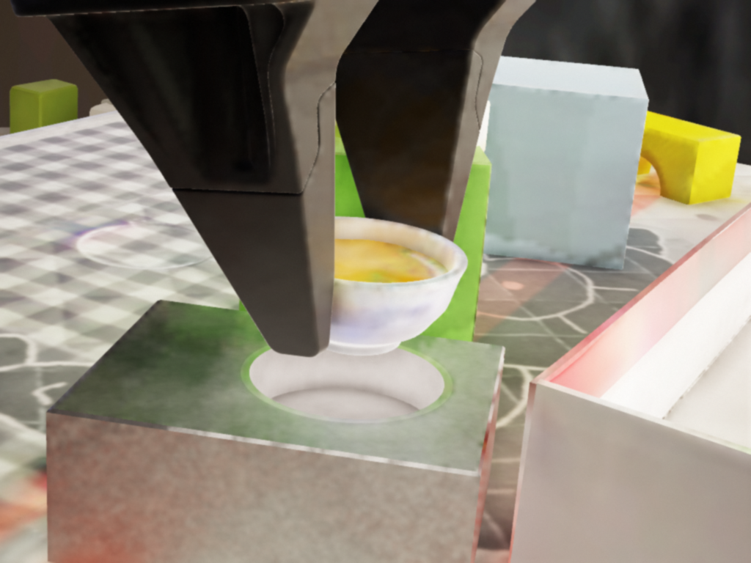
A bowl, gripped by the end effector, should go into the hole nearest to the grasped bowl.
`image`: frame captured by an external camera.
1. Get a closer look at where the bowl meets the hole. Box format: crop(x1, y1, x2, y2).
crop(170, 190, 520, 540)
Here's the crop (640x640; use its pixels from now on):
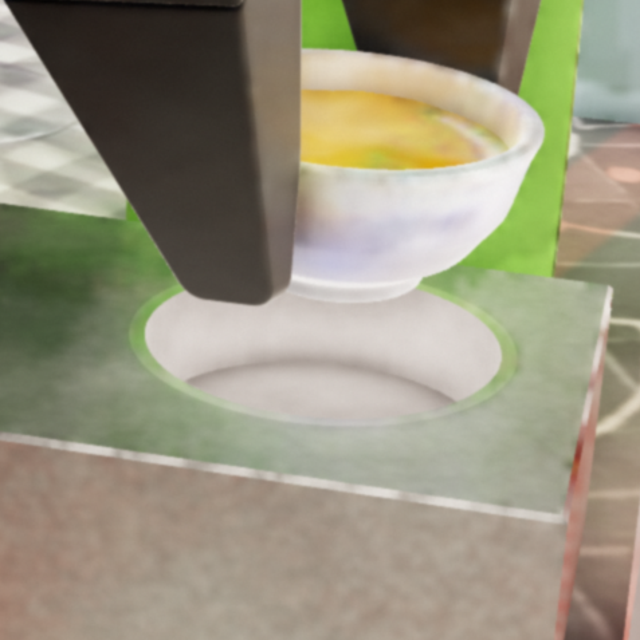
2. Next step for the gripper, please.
Move the bowl 0.8 mm left and 6.5 mm to the near side. Then guide it straight in.
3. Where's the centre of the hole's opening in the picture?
[324, 339]
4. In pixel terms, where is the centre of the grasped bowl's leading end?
[336, 269]
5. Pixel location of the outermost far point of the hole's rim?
[329, 272]
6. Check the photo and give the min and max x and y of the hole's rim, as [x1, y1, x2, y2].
[145, 271, 501, 418]
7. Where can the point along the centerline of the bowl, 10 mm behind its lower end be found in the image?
[344, 184]
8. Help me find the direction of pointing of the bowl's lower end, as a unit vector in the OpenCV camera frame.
[-0.09, 0.94, 0.34]
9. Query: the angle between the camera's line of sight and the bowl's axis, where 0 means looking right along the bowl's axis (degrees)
67.5
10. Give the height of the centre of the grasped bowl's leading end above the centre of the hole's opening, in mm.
5.7
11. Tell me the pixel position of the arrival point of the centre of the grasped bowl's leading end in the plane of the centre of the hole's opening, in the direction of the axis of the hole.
[332, 316]
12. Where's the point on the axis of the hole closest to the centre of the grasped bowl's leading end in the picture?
[327, 291]
